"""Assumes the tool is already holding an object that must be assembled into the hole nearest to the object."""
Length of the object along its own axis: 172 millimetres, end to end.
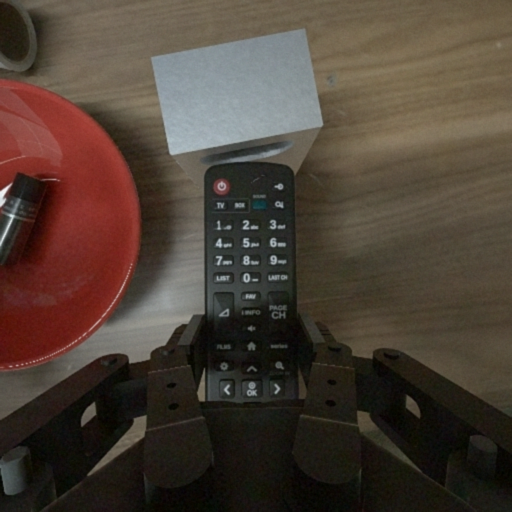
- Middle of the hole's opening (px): (247, 154)
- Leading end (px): (249, 164)
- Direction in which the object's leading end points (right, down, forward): [-0.01, -1.00, 0.00]
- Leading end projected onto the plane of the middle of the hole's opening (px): (247, 156)
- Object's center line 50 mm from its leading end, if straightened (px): (268, 261)

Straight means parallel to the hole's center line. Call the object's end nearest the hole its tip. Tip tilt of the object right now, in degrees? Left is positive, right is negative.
-10°

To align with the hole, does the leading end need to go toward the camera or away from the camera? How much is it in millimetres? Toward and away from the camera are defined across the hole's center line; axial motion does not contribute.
Toward, 2 mm
